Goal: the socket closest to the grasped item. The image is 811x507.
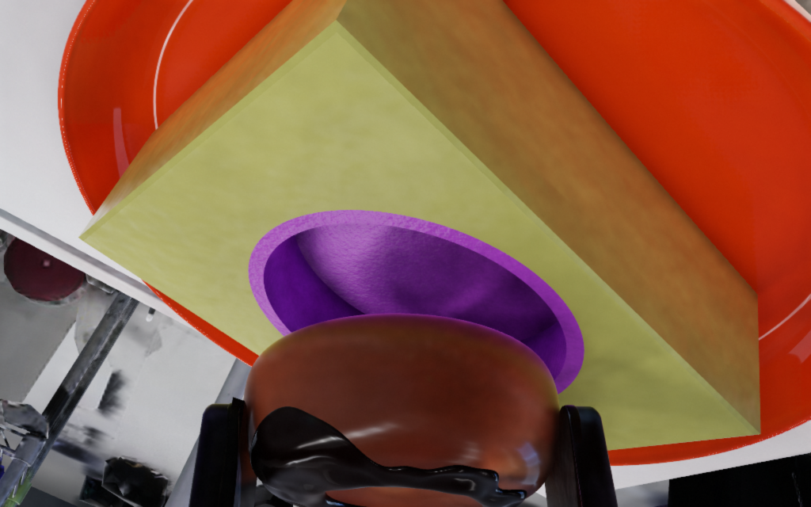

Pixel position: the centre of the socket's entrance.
(409, 328)
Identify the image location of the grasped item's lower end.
(402, 364)
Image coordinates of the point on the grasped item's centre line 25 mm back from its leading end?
(399, 490)
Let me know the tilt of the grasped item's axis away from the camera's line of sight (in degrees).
69 degrees
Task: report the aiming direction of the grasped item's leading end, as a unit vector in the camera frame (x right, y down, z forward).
[0.02, -0.87, 0.50]
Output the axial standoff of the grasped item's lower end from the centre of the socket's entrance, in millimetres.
7.1 mm
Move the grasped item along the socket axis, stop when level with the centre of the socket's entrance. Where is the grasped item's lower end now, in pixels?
(411, 335)
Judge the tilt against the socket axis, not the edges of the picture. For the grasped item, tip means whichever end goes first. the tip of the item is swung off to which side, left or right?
left
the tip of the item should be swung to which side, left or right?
right
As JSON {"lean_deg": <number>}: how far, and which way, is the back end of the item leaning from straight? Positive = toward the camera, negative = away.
{"lean_deg": -5}
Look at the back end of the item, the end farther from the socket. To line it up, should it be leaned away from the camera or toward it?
Toward it
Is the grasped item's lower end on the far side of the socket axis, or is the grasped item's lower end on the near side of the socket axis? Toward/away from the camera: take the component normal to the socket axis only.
far side
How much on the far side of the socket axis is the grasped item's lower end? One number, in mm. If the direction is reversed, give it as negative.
2.5
